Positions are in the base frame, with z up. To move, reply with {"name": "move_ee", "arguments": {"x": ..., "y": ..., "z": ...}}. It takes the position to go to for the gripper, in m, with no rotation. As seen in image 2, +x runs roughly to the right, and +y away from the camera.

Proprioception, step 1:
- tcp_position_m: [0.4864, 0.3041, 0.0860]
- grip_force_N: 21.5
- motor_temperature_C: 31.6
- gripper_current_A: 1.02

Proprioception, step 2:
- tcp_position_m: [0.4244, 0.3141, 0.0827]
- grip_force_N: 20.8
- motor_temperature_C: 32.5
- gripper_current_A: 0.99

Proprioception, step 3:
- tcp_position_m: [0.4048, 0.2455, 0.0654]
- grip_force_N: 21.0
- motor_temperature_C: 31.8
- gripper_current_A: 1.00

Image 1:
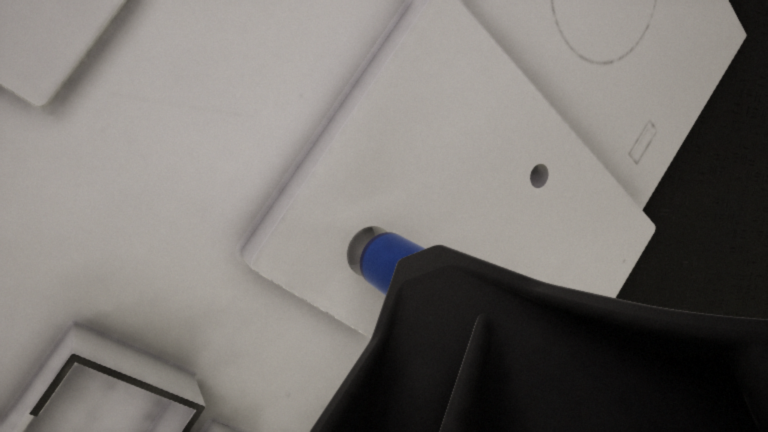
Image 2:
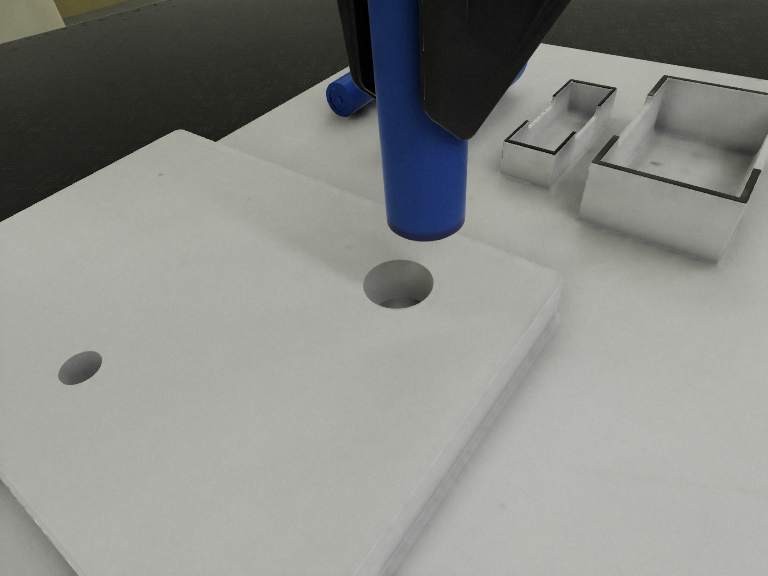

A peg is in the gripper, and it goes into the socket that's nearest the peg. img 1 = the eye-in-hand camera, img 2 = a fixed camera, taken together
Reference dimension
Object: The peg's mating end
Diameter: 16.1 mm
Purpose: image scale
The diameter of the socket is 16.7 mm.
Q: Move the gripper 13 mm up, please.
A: {"name": "move_ee", "arguments": {"x": 0.4048, "y": 0.2455, "z": 0.0784}}
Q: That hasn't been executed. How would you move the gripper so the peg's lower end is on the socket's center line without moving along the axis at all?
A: {"name": "move_ee", "arguments": {"x": 0.3979, "y": 0.2499, "z": 0.0654}}
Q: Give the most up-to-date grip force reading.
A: 21.0 N
